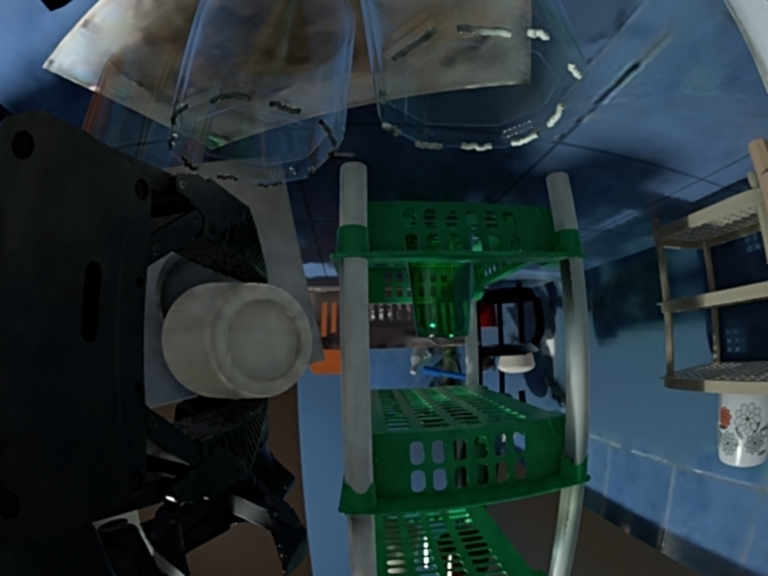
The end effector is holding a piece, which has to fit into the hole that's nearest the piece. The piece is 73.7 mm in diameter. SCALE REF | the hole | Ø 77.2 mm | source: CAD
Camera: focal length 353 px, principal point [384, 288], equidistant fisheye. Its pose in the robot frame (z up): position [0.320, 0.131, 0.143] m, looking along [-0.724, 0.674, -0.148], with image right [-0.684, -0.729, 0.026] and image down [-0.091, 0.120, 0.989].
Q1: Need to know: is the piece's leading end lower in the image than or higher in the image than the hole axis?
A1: Lower
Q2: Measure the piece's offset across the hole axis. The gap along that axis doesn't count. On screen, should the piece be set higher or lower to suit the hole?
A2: higher
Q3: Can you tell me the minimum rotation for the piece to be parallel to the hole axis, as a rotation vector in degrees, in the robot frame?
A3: [0, 0, 13]
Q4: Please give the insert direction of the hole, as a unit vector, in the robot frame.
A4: [-0.29, 0.96, 0.00]
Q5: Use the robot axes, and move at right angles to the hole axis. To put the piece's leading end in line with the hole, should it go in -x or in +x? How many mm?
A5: +x, 5 mm
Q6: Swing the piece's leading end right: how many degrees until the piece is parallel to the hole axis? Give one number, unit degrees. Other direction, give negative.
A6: +13
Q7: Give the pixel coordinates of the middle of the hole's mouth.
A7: [210, 293]
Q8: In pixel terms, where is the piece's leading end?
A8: [216, 340]
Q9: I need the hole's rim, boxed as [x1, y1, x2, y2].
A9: [155, 238, 264, 350]
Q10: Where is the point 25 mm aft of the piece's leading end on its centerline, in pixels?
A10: [228, 340]
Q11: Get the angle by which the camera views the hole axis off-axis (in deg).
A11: 8°
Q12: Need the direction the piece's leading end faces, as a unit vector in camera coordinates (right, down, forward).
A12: [-0.67, 0.13, 0.73]
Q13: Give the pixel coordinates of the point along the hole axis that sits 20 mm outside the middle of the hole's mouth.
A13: [211, 289]
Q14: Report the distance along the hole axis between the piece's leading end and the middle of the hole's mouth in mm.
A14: Unclear when looking along the axis: about 0 to 15 mm. A look from the side would settle it.
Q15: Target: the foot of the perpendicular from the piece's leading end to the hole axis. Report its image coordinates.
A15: [210, 291]
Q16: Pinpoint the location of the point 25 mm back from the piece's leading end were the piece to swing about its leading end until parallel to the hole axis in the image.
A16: [218, 340]
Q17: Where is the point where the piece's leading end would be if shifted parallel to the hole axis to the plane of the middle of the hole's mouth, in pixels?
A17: [216, 340]
